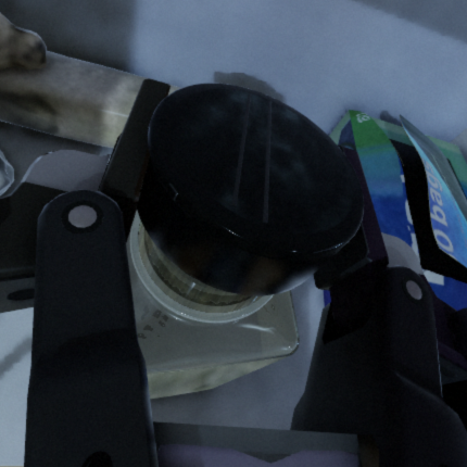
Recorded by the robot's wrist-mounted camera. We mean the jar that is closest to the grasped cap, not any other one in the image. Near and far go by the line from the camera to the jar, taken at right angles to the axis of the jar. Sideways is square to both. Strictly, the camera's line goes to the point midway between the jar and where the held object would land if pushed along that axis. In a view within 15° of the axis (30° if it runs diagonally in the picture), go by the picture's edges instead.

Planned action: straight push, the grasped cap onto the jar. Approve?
No. Swing the grasped cap's rear end 8.4 deg nearer to the camera, pivoting on its lower end. Move the grasped cap 4 mm further from the camera. Then guide it straight on.
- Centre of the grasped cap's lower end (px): x=236, y=199
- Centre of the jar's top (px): x=227, y=213
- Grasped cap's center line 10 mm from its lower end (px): x=251, y=175
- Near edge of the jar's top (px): x=188, y=281
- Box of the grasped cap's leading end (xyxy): [133, 132, 323, 297]
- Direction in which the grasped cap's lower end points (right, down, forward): [-0.39, 0.68, 0.63]
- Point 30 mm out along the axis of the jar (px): x=261, y=153

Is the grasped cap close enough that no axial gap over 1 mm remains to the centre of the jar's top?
No
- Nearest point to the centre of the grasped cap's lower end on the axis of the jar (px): x=240, y=189
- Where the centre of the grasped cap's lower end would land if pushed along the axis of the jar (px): x=223, y=223
